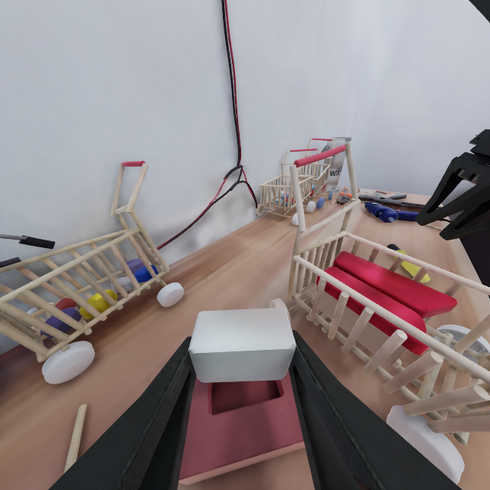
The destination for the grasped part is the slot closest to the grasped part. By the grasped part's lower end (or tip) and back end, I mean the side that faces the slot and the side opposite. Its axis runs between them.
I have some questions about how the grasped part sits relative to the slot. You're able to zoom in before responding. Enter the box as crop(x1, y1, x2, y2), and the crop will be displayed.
crop(190, 320, 320, 450)
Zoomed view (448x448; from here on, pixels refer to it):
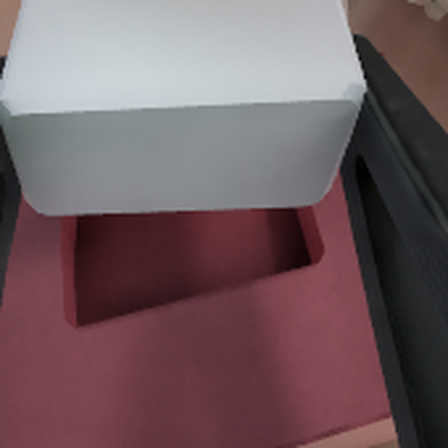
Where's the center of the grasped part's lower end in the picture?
(182, 139)
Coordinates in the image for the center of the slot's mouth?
(187, 219)
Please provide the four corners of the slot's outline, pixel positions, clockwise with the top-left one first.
(61, 182), (288, 130), (328, 260), (60, 332)
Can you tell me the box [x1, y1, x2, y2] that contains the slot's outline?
[60, 130, 328, 332]
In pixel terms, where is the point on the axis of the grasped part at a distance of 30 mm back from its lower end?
(174, 31)
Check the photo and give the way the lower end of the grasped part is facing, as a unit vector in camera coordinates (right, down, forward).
[0.03, 0.88, 0.47]
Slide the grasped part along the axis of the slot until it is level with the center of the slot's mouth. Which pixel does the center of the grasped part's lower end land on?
(189, 220)
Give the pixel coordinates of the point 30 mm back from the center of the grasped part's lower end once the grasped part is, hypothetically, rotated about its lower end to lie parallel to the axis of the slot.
(173, 42)
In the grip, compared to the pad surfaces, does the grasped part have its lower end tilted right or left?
Right
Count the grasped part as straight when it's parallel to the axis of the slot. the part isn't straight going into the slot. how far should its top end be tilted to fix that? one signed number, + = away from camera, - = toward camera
-4°
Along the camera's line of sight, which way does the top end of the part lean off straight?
Away from the camera
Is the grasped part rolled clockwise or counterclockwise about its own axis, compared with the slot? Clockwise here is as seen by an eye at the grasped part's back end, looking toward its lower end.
Clockwise
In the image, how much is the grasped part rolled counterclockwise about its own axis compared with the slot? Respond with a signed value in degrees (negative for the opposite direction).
-9
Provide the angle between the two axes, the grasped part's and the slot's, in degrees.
4°
